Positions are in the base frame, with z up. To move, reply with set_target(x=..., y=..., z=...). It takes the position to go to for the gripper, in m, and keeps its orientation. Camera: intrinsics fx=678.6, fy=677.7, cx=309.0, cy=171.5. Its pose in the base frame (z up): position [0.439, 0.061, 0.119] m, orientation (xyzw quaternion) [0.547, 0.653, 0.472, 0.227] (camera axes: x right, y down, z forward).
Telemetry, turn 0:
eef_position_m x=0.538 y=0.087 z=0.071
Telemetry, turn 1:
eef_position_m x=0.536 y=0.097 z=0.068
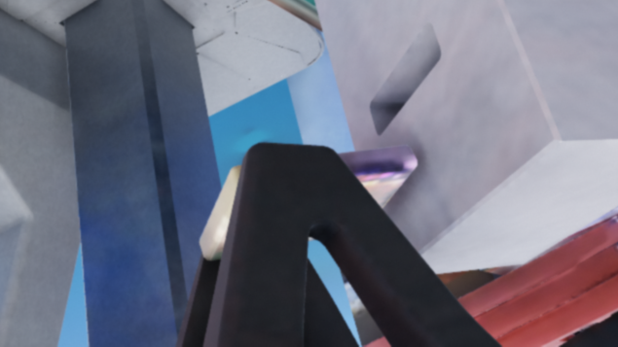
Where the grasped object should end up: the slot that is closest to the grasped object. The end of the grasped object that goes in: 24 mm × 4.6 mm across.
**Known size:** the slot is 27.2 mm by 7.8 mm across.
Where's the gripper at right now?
x=0.536 y=0.097 z=0.068
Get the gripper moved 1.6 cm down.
set_target(x=0.536, y=0.097, z=0.052)
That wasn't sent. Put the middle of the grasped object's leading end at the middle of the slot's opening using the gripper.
set_target(x=0.525, y=0.100, z=0.052)
